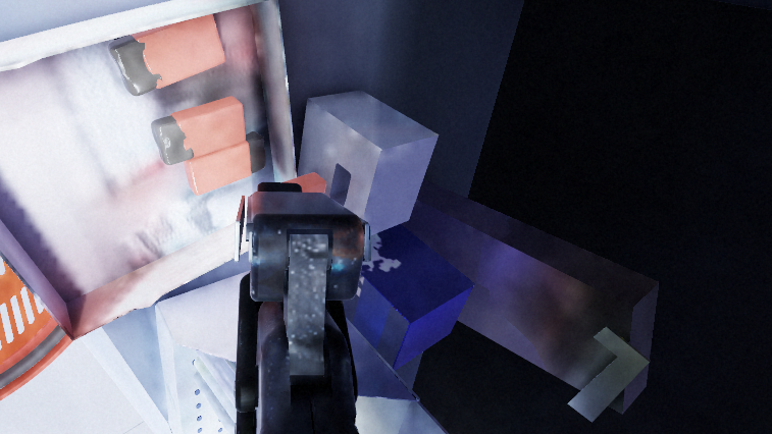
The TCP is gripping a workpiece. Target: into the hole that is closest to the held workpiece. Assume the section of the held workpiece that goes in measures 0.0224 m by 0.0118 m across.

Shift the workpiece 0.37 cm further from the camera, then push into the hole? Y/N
No. That move goes the wrong way. Tilt the workpiece's rear end 2.6° toward the top of the picture and 2.8° further from the camera, pivoting on its leading end. Shift the workpiece 0.37 cm nearer to the camera. Then push it straight in.
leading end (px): [318, 192]
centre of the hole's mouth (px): [339, 186]
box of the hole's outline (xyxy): [329, 161, 351, 209]
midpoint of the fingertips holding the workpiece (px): [277, 208]
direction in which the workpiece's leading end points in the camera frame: [0.79, -0.27, 0.54]
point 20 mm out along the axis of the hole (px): [310, 194]
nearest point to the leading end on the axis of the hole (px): [322, 191]
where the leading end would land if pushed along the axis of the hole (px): [336, 186]
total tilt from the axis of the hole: 3.8°
